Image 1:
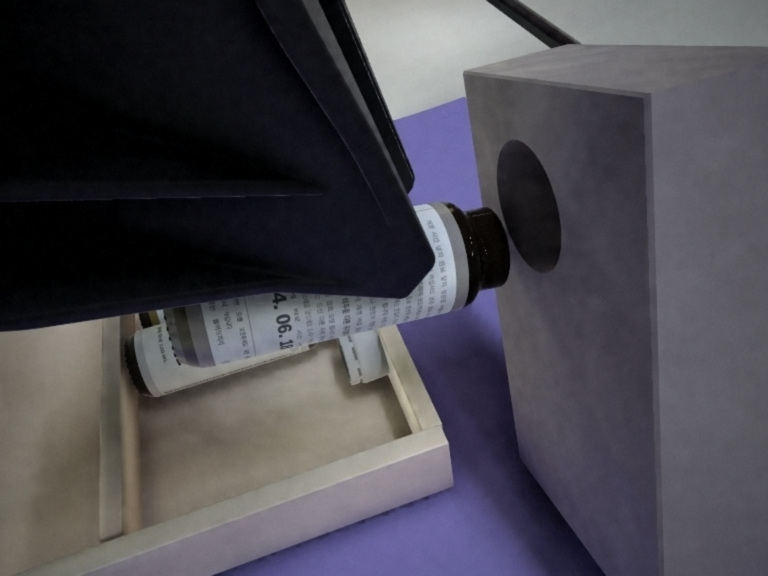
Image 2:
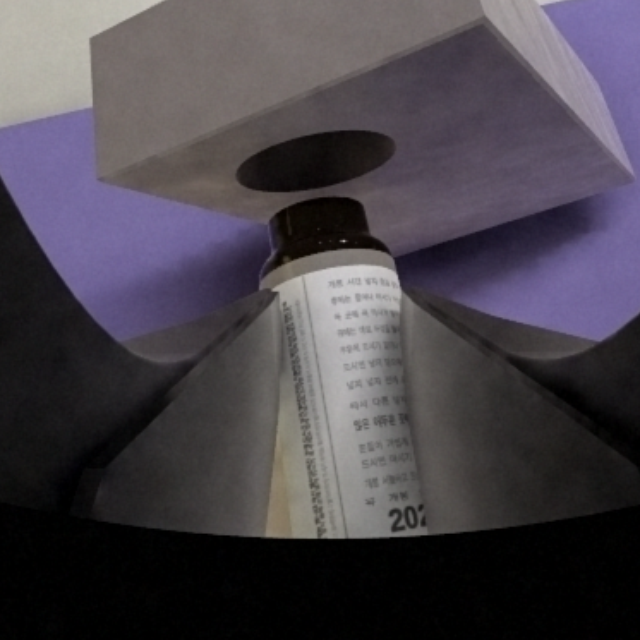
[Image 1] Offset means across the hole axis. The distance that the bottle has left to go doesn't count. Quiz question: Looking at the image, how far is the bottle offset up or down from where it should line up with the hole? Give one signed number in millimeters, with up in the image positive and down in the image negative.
-6.0 mm
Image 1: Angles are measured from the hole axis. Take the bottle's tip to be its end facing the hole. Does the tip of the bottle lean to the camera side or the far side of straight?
It leans to the far side, by 6°.
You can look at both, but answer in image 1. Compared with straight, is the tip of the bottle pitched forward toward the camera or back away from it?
The tip is pitched back away from the camera.
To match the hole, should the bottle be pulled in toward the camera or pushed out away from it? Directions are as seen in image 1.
Pulled in
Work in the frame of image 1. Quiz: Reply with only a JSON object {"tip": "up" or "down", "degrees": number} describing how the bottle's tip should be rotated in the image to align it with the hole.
{"tip": "up", "degrees": 5}
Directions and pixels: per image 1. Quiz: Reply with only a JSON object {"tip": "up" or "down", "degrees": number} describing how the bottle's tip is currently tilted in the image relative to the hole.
{"tip": "down", "degrees": 5}
